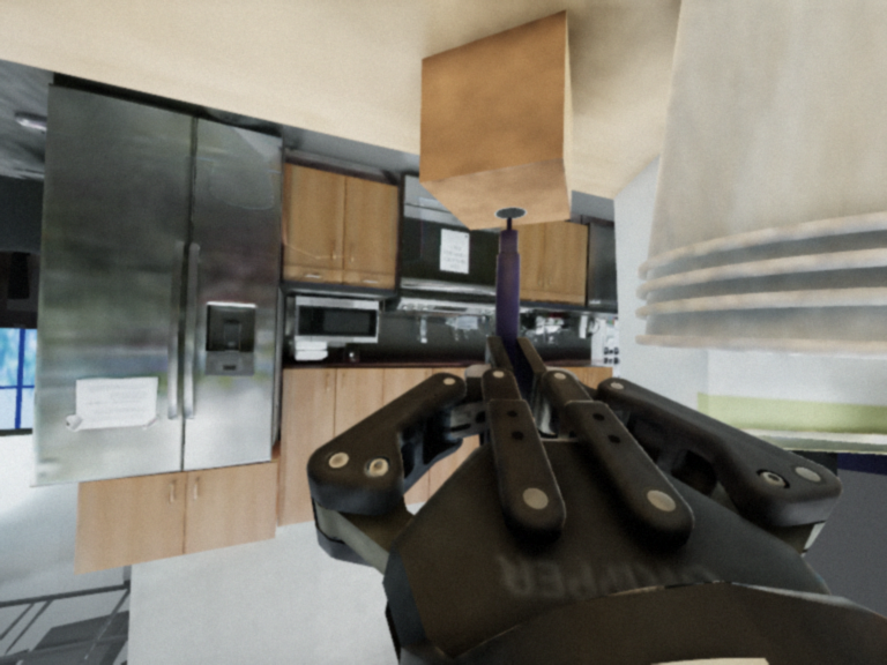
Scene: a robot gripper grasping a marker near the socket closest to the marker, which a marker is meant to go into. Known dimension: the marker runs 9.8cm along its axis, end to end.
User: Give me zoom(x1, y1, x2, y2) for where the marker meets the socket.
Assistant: zoom(410, 170, 550, 310)
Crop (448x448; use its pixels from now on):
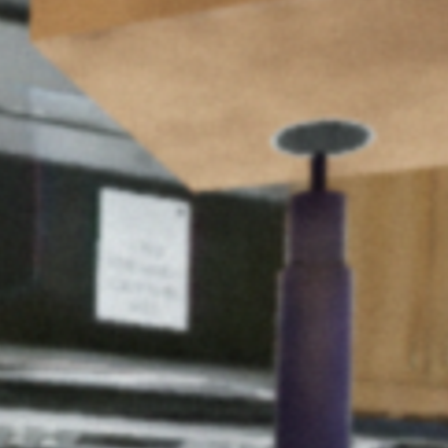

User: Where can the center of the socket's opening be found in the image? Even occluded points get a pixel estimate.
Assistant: (322, 139)

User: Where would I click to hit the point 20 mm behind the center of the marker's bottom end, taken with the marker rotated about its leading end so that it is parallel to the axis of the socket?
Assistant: (316, 278)

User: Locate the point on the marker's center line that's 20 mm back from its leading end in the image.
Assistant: (316, 277)

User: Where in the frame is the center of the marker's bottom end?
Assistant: (318, 151)

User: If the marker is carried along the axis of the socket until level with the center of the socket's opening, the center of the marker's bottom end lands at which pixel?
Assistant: (318, 146)

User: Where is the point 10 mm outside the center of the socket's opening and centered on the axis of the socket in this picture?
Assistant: (320, 204)

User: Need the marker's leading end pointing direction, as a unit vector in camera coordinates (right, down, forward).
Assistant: [0.03, -1.00, 0.02]

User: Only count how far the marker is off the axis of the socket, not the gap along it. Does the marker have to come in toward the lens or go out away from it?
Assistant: in

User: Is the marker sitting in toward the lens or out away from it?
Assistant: out

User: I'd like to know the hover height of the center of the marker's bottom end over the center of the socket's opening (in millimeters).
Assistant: 0.7 mm

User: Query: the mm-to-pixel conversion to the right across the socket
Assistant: 6.7
